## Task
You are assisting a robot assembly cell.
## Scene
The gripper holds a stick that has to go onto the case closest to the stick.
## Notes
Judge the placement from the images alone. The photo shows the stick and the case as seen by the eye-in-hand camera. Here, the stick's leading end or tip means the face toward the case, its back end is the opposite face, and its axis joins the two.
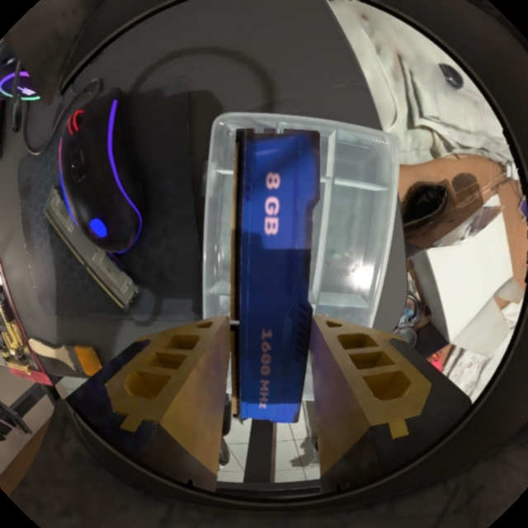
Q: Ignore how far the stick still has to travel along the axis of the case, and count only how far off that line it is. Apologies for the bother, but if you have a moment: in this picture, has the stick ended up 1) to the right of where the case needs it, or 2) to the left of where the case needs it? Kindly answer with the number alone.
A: 2
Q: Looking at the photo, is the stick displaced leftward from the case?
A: Yes
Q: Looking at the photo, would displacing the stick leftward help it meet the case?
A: No
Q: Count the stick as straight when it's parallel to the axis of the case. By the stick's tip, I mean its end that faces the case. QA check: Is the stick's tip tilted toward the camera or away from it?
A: The tip is tilted 6° away from the camera.
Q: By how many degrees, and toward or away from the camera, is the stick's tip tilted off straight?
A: 6 degrees, away from the camera.
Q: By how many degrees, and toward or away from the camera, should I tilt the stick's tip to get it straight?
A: 6 degrees, toward the camera.
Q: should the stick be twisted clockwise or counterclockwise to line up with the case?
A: clockwise
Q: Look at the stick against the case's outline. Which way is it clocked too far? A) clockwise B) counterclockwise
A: B
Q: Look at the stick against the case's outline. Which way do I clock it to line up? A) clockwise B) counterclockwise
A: A
